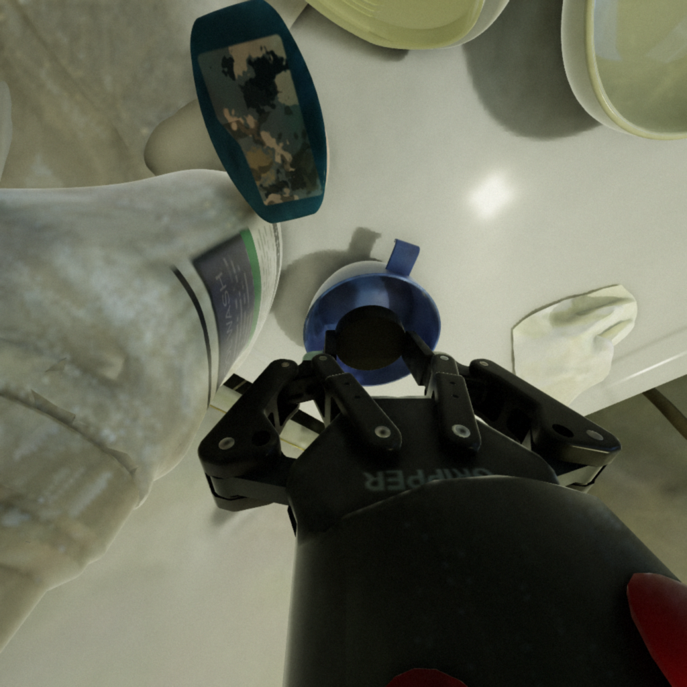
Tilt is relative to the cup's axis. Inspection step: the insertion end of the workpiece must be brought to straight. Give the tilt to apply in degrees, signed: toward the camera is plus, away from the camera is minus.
-6°
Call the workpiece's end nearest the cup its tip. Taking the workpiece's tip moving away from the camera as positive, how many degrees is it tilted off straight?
-6°
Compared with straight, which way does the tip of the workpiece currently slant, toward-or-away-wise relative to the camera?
Toward the camera
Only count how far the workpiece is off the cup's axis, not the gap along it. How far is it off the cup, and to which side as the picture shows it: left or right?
1.2 mm to the left
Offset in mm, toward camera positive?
10.9 mm
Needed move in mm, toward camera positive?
-10.9 mm
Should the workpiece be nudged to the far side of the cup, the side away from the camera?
Yes
